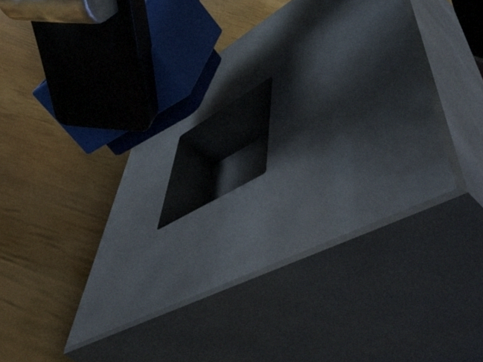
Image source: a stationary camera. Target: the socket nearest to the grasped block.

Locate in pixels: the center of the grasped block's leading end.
x=169, y=106
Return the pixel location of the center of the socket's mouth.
x=215, y=151
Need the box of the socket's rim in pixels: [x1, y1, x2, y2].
[156, 75, 272, 230]
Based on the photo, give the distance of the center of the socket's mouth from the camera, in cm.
13.5 cm
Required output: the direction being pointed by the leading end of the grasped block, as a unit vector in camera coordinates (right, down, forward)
[0.63, 0.74, 0.23]
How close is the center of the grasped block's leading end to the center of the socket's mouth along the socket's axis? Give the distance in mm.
14.6 mm
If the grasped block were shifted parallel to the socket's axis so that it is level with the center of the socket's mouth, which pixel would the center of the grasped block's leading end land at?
x=212, y=142
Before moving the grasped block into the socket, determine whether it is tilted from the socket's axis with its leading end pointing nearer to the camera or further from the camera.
nearer
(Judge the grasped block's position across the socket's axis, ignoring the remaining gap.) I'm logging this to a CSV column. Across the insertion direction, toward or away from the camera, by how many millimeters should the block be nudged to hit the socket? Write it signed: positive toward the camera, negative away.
4.8
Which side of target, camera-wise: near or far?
Far.
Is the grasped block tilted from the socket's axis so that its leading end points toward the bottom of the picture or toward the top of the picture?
down
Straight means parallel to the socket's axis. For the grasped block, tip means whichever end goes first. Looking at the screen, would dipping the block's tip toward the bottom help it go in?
No
